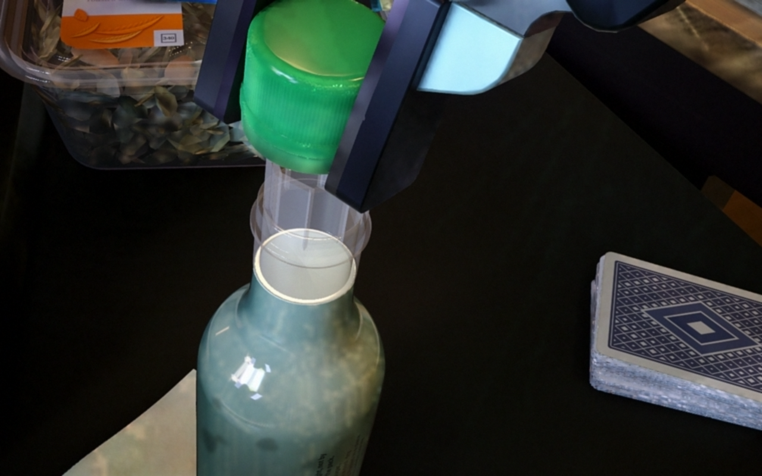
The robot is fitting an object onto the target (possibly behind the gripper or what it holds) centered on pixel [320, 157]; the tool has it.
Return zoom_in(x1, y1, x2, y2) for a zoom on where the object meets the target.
zoom_in(80, 0, 460, 380)
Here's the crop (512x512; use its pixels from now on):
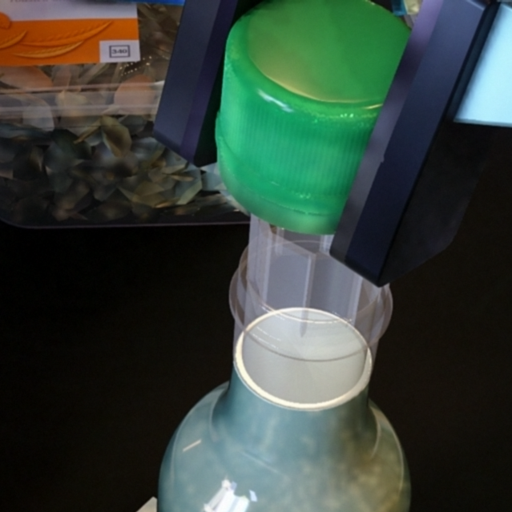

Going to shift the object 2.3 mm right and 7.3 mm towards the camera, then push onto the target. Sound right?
Not yet. That move goes the wrong way. Tilt the object's back end 5 degrees away from the camera, pivoting on its bottom. Shift the object 2.3 mm right and 7.3 mm away from the camera. Then guide it straight on.

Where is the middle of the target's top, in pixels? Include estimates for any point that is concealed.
[324, 212]

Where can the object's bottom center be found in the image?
[313, 167]

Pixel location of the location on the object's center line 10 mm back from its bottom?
[322, 109]

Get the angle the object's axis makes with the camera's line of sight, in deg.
47

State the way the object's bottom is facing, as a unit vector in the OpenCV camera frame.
[-0.18, 0.63, 0.76]

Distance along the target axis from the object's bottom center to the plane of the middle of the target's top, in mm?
13.7 mm

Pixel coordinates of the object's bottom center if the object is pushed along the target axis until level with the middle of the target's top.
[304, 244]

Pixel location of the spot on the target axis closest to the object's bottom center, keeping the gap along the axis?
[334, 136]
